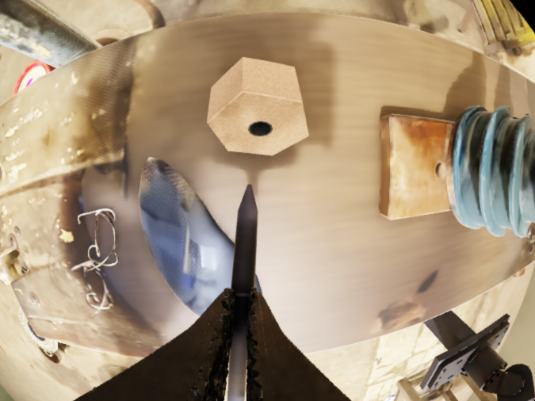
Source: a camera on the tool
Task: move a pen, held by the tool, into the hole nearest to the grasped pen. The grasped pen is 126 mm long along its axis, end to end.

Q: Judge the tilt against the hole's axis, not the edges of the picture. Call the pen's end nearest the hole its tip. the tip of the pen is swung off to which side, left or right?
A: right
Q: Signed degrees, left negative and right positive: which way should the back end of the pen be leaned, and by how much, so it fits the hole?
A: +4°
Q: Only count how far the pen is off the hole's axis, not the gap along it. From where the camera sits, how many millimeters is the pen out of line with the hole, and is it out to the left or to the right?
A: 6.0 mm, to the left
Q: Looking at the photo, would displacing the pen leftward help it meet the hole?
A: No
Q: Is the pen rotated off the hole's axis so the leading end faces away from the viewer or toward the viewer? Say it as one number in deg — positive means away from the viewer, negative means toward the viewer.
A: -3
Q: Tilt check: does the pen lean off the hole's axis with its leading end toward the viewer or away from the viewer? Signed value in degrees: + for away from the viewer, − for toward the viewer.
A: -3
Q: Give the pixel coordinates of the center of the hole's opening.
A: (260,129)
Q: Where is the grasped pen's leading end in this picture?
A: (249,184)
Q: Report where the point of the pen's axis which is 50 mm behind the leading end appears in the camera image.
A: (242,298)
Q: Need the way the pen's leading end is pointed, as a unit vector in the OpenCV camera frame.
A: [0.06, -0.95, 0.30]
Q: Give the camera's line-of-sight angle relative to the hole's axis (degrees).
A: 51°
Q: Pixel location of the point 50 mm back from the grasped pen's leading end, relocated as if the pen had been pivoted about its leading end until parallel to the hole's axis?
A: (251,298)
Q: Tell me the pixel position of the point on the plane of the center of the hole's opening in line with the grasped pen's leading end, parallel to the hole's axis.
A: (248,129)
